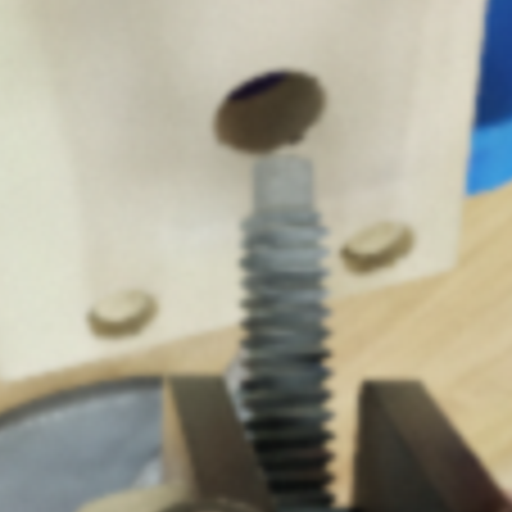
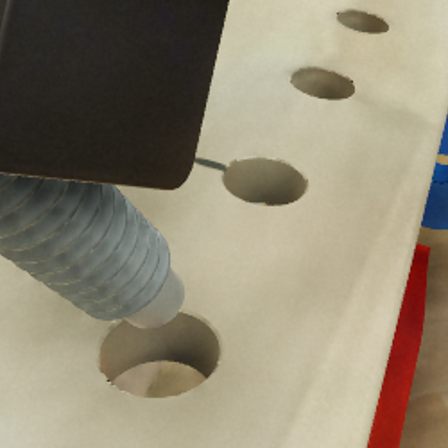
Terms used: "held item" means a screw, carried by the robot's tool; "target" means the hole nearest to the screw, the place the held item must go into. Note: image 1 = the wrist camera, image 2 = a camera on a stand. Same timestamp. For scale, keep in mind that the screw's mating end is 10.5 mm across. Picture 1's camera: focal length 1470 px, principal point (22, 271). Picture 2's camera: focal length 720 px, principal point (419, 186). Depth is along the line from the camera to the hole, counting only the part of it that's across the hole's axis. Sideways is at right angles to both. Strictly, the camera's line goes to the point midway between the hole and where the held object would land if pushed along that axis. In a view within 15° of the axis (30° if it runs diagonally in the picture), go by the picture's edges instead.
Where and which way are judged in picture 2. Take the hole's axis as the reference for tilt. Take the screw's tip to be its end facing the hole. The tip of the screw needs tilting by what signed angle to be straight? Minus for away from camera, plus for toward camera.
+21°
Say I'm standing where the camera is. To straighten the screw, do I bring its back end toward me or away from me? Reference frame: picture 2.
Away
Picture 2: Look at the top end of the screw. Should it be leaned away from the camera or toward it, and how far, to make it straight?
Away from the camera, 21 degrees
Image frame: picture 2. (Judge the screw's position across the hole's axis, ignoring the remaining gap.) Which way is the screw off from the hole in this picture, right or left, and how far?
Left, 0.8 mm
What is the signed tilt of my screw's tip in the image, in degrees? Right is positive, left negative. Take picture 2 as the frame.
25°
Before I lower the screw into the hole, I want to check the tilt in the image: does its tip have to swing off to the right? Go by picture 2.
No
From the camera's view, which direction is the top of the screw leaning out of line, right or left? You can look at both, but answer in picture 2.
Left
